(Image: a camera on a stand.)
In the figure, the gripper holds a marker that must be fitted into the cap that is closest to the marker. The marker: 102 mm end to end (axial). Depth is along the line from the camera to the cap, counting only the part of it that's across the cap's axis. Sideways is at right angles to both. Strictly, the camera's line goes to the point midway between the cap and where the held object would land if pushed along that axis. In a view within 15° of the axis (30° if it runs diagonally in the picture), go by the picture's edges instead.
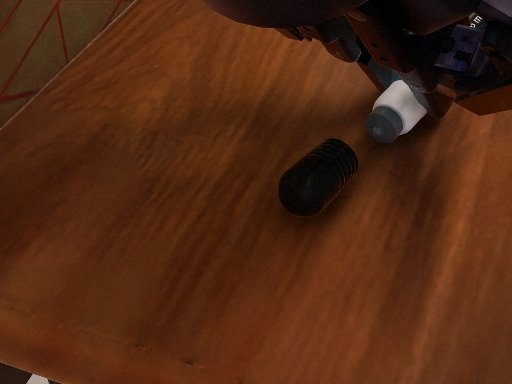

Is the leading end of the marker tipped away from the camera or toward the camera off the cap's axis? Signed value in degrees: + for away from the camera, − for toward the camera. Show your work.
Leading end at [375, 134]
50 mm back along its center line: [442, 62]
If it were straight, that would be at [440, 72]
The difference has a component of 9.1 px toward the camera
At about 2.11 px/mm, that's 9.1 / 2.11 = 4.3 mm
Its back end leans asin(4.3 / 50) = 5° that way, so its leading end points away from the camera
Answer: 5
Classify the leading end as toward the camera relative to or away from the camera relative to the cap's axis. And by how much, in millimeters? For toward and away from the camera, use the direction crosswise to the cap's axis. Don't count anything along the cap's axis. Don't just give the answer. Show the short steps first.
Leading end at [375, 134], cap at [338, 158]
Gap along the axis ≈ 20.0 mm
Pushed straight in, it lands at [344, 162]
Its miss has a component of 1.1 px toward the camera
Scale that way ≈ 2.02 px/mm
Offset = 1.1 / 2.02 = 0.5 mm
Answer: Toward, 0.5 mm
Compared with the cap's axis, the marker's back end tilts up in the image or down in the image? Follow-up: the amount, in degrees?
Up, 3°
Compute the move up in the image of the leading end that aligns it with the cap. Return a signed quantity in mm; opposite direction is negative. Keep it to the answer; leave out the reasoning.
2.5
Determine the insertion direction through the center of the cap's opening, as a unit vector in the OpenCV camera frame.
[-0.60, 0.53, -0.60]
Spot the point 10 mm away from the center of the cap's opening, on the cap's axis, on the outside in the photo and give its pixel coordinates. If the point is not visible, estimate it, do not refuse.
[354, 143]
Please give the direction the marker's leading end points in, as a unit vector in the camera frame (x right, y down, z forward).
[-0.61, 0.60, -0.53]
